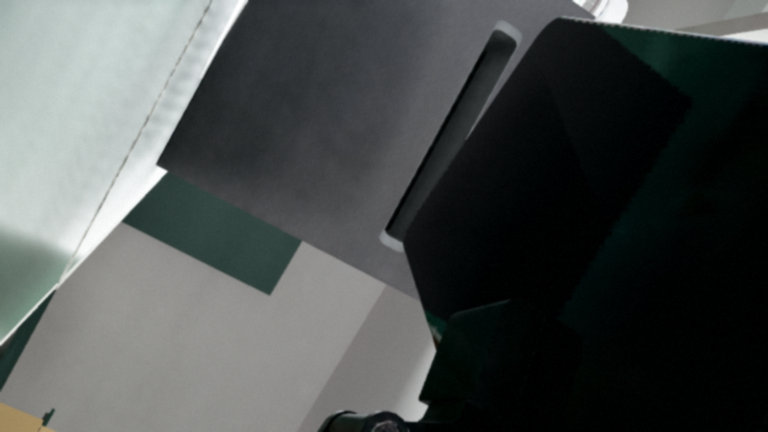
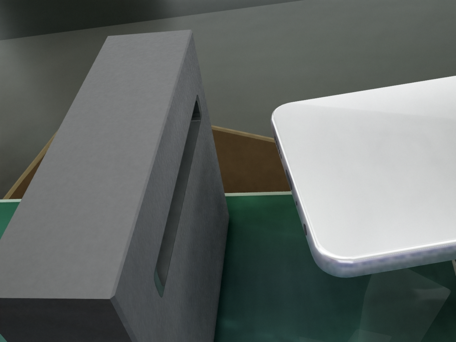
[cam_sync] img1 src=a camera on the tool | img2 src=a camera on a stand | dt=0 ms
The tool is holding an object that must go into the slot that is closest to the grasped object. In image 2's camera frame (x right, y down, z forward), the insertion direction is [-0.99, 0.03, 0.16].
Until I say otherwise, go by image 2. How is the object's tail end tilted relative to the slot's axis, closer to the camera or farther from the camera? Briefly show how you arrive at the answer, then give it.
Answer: If it were straight, the object would be seen about 87° from end-on
It's seen about 98° from end-on
Its tail end leans 98 - 87 = 11° farther from the camera, so its leading end points closer to the camera
Answer: farther

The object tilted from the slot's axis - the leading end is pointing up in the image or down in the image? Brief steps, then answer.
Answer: Leading end at [288, 180]
30 mm back along its center line: [379, 165]
If it were straight, that would be at [384, 177]
The difference has a component of 12.7 px up in the image
At about 3.14 px/mm, that's 12.7 / 3.14 = 4.0 mm
Its tail end leans asin(4.0 / 30) = 8° that way, so its leading end points down in the image
Answer: down

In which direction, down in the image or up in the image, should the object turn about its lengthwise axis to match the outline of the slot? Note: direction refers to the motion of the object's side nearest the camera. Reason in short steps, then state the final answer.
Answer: Across its leading end, its midline runs from [288, 170] to [288, 190]
Matched to the slot, that would run from [288, 171] to [288, 189]
So it's rolled about 2° up in the image
Answer: down

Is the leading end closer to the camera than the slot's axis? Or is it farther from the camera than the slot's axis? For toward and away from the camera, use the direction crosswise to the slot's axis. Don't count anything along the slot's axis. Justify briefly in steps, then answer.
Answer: Image 2: leading end at [288, 180], slot at [182, 179]
Image 1: leading end at [483, 137], slot at [451, 136]
Let g be the gap along the axis, d the offset away from image 2's camera, and s the offset downward in image 2
s ≈ 1.2 mm
In image 2 it looks 34.0 mm out along the axis: 0.97 g + 0.25 d = 34.0
In image 1 it looks 9.2 mm out along the axis: 0.32 g - 0.89 d - 0.33 s = 9.2
Solving: g = 34.6 mm, d = 1.7 mm
Answer: farther
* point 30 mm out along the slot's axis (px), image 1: [483, 139]
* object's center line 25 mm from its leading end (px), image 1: [504, 157]
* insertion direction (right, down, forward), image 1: [-0.23, -0.13, 0.96]
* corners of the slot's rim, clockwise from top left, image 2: [196, 97], [201, 118], [163, 290], [155, 269]
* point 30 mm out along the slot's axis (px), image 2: [273, 177]
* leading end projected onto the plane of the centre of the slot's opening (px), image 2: [183, 183]
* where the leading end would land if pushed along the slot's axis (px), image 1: [445, 134]
